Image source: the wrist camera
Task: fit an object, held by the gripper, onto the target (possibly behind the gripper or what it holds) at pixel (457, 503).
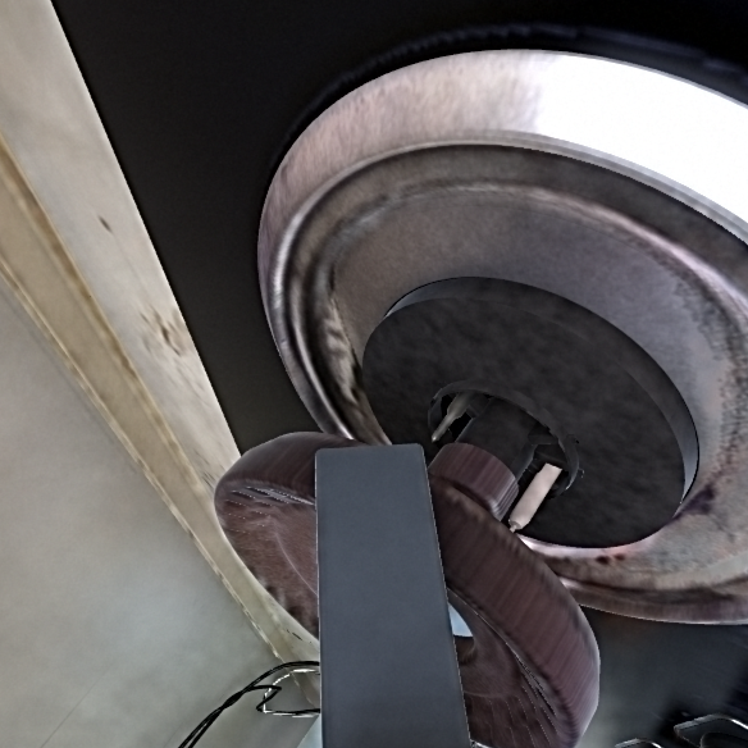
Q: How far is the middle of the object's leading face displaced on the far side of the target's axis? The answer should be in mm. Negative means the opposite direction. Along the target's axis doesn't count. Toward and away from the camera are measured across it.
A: 0.2

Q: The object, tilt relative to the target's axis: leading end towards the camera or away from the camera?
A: Away

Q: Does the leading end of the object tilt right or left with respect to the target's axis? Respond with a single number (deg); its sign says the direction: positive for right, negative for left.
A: 1

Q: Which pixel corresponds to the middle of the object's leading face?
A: (405, 577)

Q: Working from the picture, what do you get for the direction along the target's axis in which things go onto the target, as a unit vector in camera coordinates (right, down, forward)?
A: [0.59, -0.75, 0.31]

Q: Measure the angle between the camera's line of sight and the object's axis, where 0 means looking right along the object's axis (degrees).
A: 68 degrees

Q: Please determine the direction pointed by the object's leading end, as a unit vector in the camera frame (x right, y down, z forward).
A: [0.60, -0.71, 0.37]

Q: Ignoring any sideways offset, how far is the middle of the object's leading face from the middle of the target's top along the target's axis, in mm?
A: 30.1 mm
